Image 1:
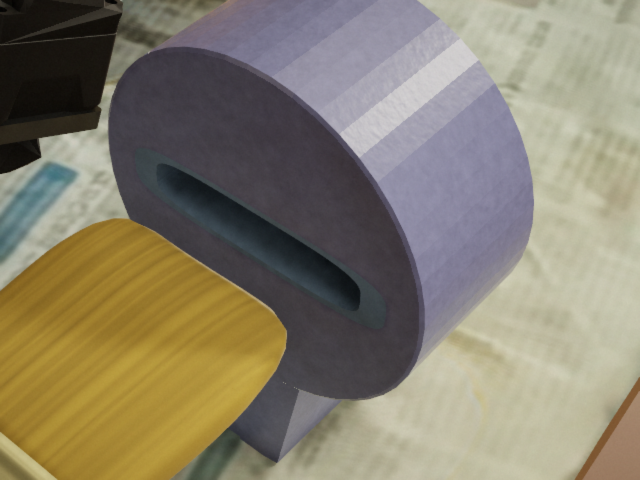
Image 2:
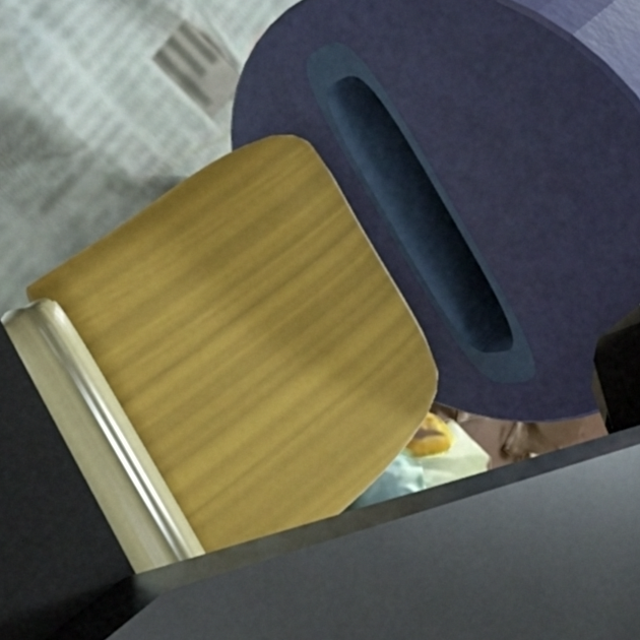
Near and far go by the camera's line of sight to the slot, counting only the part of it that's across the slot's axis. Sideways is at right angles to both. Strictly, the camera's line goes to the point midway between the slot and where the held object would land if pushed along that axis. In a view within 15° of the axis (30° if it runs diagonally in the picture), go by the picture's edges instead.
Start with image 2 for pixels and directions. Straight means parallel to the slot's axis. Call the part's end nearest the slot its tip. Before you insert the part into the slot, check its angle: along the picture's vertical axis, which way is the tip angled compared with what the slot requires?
Down
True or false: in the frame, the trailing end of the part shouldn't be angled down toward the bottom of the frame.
False
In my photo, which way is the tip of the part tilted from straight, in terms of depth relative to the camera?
Toward the camera
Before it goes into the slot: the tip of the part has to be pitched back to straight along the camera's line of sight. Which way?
Away from the lens
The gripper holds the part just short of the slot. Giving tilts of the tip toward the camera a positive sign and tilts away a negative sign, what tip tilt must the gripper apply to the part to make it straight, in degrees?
-4°
